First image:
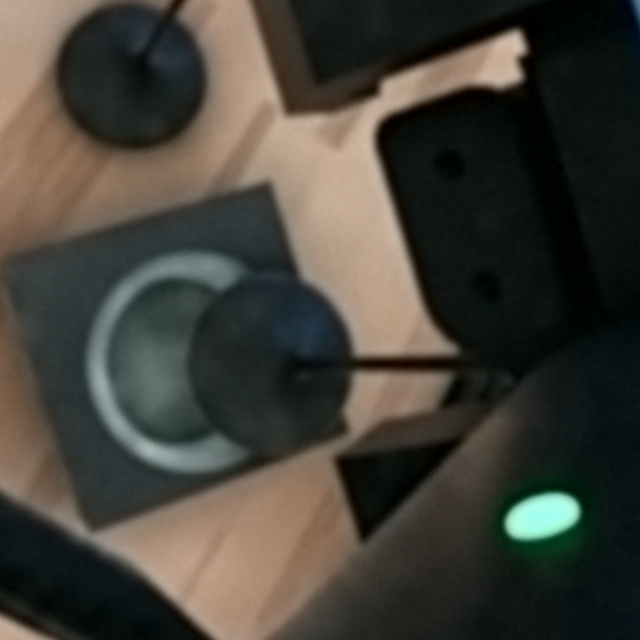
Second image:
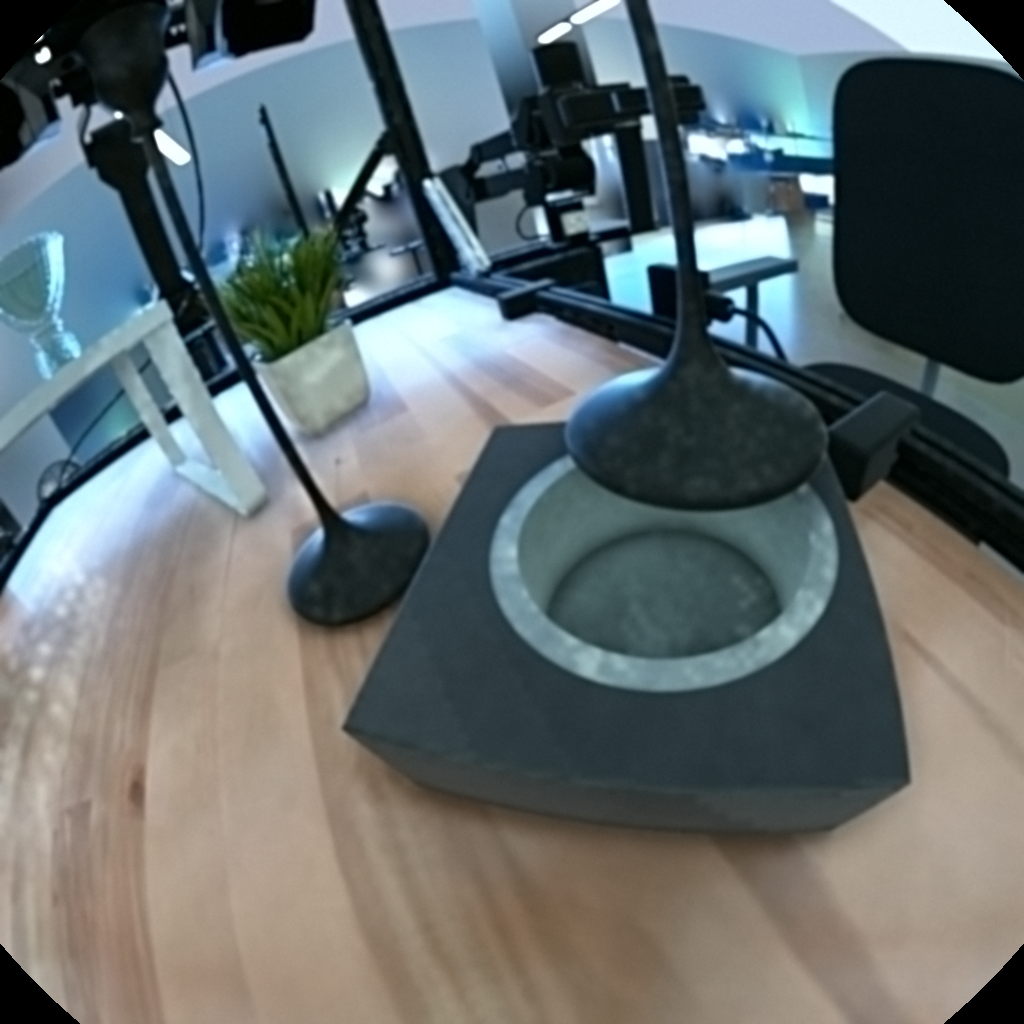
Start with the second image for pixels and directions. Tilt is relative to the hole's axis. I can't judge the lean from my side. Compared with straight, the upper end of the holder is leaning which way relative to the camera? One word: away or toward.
away
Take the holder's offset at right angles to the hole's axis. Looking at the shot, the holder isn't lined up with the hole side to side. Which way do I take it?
Left
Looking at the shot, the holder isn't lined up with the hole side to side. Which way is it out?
Right
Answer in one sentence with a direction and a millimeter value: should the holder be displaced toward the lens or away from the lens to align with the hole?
It should be displaced 25 mm toward the lens.
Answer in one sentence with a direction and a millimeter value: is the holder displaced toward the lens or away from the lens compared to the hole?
It is displaced 25 mm away from the lens.
